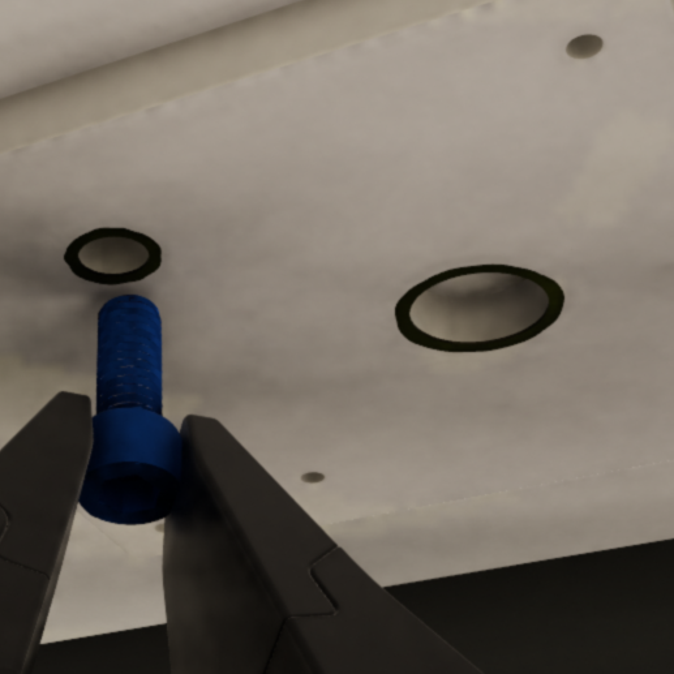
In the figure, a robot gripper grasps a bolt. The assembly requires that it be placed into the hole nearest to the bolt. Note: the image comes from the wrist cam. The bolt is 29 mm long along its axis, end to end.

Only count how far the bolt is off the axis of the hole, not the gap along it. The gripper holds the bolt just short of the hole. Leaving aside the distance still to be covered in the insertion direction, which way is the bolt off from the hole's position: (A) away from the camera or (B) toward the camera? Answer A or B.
A

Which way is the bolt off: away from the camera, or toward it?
away

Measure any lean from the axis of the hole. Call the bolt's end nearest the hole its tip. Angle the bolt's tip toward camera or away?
toward

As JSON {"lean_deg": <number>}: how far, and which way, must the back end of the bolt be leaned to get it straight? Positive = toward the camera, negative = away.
{"lean_deg": -11}

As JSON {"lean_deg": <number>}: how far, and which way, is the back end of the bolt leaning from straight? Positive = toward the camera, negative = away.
{"lean_deg": 11}

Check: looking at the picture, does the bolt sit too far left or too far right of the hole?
Too far right
